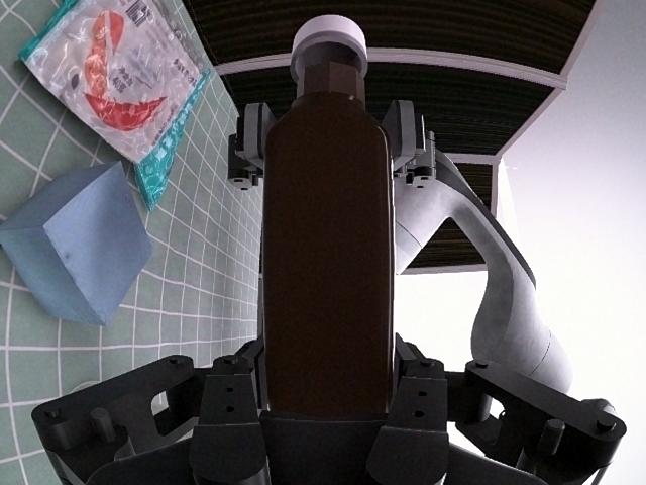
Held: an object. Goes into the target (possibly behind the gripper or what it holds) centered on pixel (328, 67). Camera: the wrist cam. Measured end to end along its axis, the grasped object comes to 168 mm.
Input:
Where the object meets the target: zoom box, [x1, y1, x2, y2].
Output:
[190, 10, 540, 360]
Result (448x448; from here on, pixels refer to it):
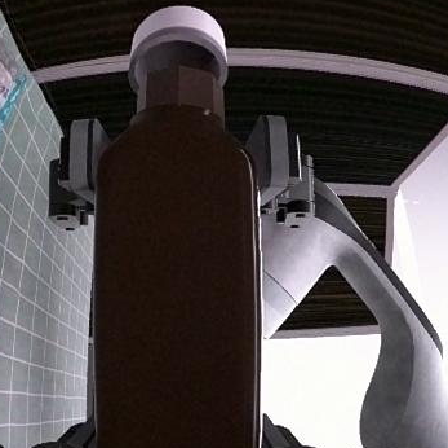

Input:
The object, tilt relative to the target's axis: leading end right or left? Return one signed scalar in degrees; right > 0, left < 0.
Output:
1

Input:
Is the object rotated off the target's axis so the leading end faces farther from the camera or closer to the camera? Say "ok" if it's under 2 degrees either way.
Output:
Closer

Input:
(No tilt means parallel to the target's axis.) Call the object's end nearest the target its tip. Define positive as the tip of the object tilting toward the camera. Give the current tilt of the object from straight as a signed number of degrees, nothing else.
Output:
14

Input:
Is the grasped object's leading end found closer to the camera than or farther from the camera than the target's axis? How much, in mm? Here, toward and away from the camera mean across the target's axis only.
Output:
Farther, 0.5 mm
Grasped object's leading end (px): (180, 89)
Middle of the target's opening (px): (177, 73)
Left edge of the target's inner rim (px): (134, 74)
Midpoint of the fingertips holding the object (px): (179, 442)
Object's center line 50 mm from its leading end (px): (180, 221)
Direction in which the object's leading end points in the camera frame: [0.01, -1.00, 0.02]
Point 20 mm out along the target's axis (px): (178, 110)
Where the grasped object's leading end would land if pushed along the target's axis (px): (180, 74)
